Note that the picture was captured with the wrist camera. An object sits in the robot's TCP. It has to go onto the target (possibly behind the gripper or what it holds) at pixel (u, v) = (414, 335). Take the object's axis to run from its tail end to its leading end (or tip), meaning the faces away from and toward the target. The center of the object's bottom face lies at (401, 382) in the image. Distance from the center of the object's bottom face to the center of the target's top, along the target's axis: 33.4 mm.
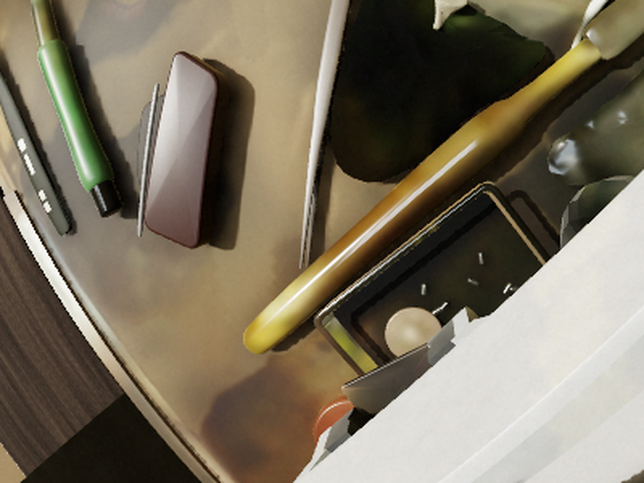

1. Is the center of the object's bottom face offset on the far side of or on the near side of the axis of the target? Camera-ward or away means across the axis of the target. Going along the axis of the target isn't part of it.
far side

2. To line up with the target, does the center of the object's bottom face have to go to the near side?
yes

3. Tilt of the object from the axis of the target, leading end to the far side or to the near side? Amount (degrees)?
0°

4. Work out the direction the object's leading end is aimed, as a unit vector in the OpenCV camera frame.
[-0.07, -0.16, 0.99]

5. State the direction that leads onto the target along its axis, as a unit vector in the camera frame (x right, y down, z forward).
[-0.05, -0.15, 0.99]

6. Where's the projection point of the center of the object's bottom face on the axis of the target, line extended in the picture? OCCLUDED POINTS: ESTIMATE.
(410, 374)

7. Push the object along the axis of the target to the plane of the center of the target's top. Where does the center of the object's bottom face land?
(406, 342)
